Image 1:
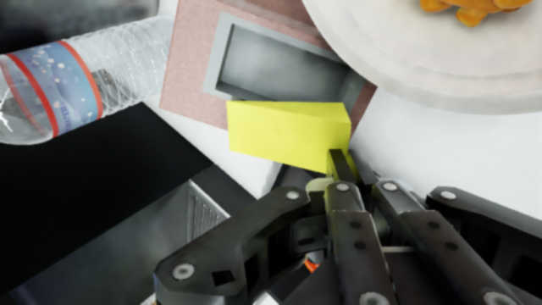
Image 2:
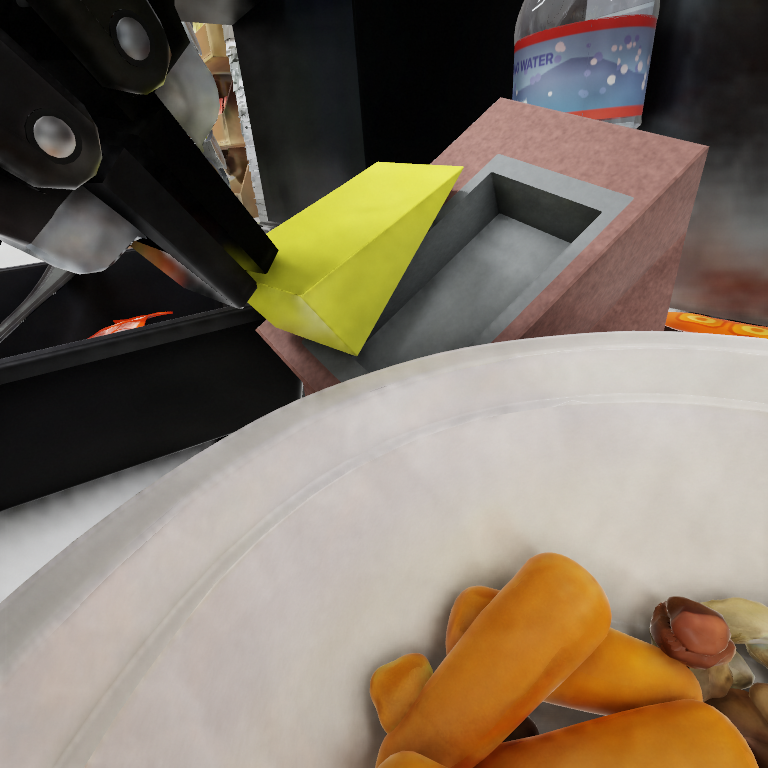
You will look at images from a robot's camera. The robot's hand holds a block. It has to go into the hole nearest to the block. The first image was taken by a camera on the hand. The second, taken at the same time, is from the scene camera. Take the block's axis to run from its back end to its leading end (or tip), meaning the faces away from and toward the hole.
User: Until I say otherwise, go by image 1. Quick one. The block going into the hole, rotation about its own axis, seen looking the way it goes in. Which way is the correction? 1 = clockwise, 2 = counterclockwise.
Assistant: 1
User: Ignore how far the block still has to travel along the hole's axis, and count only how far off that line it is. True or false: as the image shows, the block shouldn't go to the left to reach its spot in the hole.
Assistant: False
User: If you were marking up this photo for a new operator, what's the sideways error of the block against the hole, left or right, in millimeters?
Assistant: Right, 2.7 mm
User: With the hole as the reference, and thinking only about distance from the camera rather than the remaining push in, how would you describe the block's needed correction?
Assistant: Closer to the camera
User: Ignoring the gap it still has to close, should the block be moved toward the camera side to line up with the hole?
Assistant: Yes
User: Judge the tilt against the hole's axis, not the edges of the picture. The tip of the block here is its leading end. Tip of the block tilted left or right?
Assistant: Left
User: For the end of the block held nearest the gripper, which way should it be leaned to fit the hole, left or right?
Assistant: left
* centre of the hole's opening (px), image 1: (283, 79)
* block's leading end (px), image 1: (283, 127)
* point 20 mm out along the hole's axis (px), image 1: (282, 92)
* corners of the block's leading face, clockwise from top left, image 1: (226, 100), (343, 102), (337, 152), (229, 150)
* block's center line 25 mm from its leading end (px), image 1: (284, 149)
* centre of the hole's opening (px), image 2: (453, 276)
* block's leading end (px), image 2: (368, 248)
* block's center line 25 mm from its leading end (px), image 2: (324, 177)
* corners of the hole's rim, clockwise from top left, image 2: (324, 332), (491, 170), (602, 211), (406, 407)
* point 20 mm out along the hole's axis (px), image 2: (432, 217)
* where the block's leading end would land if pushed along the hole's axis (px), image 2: (376, 263)
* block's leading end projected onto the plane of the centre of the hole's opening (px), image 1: (284, 122)
